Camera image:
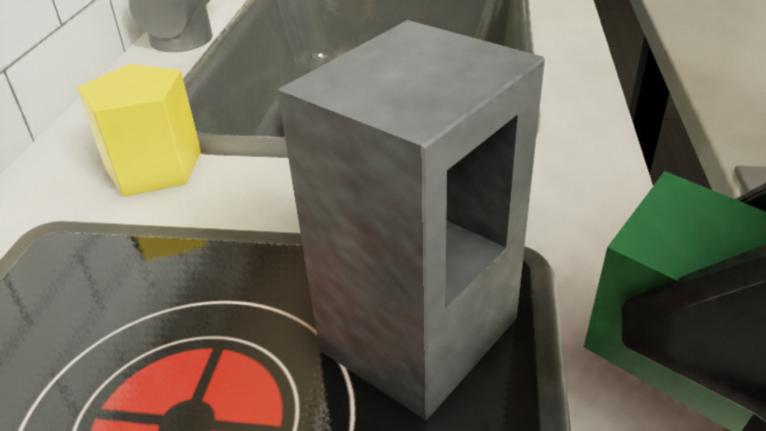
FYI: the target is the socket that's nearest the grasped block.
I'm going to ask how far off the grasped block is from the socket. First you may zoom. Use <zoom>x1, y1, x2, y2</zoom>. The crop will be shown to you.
<zoom>330, 40, 670, 380</zoom>
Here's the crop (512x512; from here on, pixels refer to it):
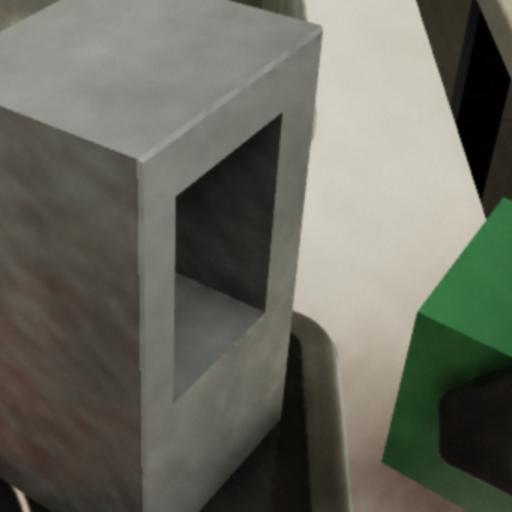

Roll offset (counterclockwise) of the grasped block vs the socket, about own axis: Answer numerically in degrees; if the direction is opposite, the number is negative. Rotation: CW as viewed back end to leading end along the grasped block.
+9

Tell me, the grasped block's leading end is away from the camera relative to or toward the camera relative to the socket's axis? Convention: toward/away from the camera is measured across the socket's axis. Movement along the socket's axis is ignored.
away

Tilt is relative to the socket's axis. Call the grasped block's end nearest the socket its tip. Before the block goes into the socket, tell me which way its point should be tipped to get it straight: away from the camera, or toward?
Away

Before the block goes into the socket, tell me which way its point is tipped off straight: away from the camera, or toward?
Toward

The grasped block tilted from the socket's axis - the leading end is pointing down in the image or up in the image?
up

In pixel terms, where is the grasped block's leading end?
[439, 336]

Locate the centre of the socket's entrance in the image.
[226, 262]

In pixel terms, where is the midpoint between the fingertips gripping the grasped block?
[479, 370]

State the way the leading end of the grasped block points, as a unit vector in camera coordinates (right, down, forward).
[-0.77, -0.42, 0.48]

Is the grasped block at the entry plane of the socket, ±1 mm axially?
no

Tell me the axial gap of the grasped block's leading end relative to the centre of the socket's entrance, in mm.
29 mm

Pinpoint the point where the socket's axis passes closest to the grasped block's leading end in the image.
[405, 339]

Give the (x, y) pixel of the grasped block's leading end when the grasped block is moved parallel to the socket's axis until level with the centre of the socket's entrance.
[273, 266]

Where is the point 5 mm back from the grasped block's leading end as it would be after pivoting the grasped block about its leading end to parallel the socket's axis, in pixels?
[470, 350]
